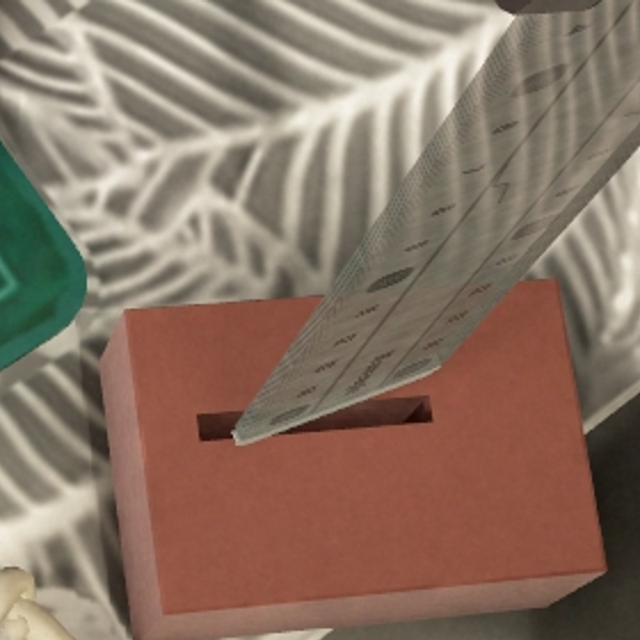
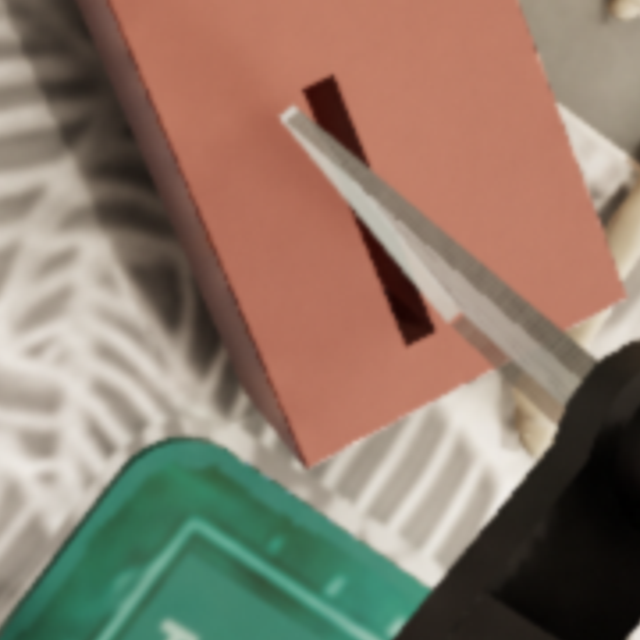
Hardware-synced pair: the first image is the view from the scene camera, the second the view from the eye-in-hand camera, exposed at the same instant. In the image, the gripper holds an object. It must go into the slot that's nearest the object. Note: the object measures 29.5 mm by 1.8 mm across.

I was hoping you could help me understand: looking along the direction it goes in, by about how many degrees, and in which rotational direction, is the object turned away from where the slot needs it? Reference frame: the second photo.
16° counterclockwise

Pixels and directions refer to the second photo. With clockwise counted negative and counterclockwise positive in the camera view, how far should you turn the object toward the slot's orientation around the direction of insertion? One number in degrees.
-16°

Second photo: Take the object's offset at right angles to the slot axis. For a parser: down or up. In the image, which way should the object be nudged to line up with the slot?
down

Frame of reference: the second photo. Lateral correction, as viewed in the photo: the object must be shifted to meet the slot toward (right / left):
Right

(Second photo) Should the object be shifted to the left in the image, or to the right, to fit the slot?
It should be shifted to the right.

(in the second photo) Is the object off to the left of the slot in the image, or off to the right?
It's off to the left.
